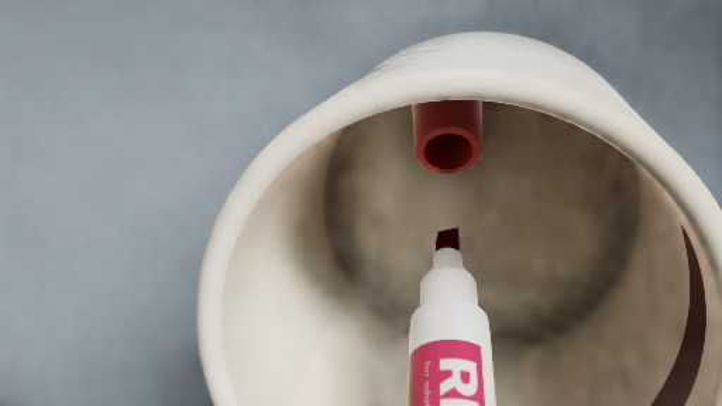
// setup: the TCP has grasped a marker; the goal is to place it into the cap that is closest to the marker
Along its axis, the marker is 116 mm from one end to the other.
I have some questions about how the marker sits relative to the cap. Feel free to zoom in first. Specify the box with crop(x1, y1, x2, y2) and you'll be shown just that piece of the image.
crop(260, 140, 520, 400)
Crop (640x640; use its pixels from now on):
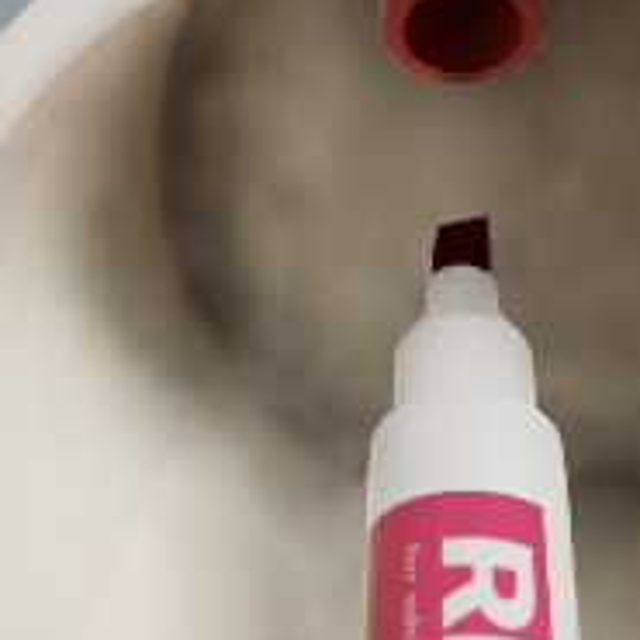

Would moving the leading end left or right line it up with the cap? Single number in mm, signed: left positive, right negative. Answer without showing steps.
-0.5

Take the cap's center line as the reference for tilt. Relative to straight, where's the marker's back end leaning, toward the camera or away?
It's leaning toward the camera.

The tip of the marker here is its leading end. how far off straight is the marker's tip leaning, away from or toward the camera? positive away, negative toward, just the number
+2°

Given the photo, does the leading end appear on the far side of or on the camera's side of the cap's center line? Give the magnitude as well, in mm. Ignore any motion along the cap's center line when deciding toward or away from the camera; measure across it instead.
Far side, 1.8 mm

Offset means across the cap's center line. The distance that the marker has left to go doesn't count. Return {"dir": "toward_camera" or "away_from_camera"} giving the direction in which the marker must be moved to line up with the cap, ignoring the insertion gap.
{"dir": "toward_camera"}

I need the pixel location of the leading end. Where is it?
x=466, y=226

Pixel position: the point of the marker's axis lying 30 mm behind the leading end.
x=474, y=502

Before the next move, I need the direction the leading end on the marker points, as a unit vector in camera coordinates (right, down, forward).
[0.06, -0.72, 0.70]

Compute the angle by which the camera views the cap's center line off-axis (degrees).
44 degrees

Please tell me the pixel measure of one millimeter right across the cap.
10.0

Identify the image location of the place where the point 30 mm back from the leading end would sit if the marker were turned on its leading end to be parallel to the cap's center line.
x=476, y=509

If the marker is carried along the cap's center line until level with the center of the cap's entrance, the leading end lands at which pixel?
x=459, y=43
